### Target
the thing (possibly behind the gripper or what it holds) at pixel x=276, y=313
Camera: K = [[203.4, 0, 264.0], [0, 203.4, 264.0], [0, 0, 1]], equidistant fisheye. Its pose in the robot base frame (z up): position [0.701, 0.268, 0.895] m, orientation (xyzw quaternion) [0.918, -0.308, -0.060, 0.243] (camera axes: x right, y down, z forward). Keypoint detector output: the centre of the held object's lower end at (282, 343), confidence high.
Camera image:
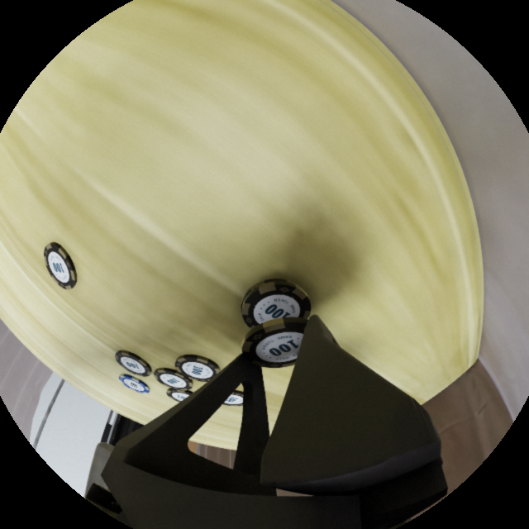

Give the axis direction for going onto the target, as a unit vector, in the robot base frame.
[0.00, 0.00, -1.00]

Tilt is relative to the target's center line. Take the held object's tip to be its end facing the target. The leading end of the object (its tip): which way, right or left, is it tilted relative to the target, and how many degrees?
Left, 2°

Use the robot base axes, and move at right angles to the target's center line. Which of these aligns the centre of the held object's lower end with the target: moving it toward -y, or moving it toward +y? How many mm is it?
+y, 1 mm

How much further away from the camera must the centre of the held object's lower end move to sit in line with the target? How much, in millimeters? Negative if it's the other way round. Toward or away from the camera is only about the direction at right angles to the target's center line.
0

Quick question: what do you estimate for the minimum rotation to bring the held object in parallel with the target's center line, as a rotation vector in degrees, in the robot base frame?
[-5, 0, 0]

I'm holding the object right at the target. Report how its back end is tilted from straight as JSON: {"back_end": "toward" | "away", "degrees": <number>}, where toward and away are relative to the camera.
{"back_end": "away", "degrees": 5}

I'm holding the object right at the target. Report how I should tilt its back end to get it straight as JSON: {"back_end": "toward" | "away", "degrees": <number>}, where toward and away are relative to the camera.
{"back_end": "toward", "degrees": 5}

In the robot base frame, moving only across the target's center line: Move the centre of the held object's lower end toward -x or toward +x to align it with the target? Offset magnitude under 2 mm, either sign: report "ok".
ok
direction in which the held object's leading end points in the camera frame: [-0.09, -0.54, 0.83]
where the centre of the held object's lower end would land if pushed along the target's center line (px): (278, 313)
